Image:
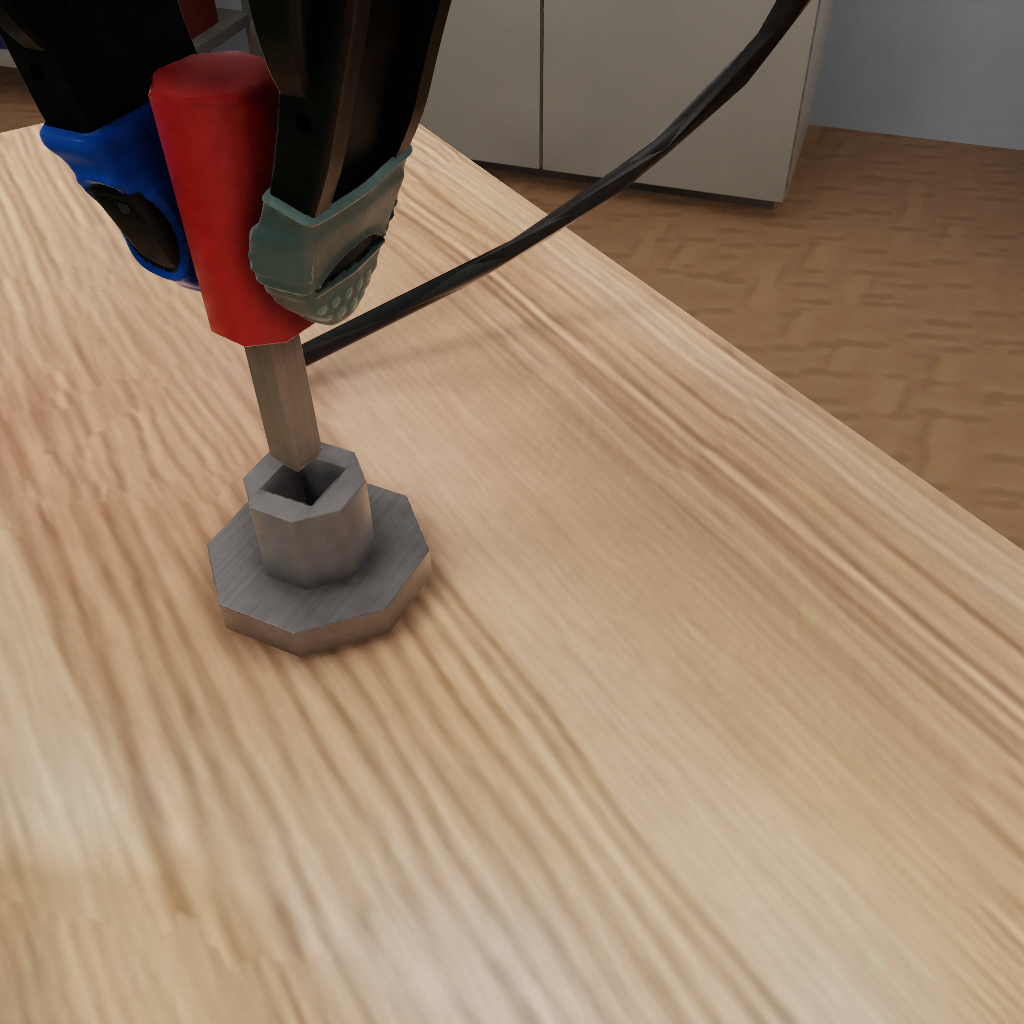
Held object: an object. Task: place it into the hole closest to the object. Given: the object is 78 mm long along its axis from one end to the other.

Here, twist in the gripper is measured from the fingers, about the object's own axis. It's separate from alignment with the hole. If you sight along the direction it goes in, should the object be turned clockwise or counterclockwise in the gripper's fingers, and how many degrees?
Counterclockwise, 10 degrees
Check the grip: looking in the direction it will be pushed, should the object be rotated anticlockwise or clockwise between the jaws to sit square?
It should be rotated anticlockwise between the jaws.
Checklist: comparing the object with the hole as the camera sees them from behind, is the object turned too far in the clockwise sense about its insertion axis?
Yes
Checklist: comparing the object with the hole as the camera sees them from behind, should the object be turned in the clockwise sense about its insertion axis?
No
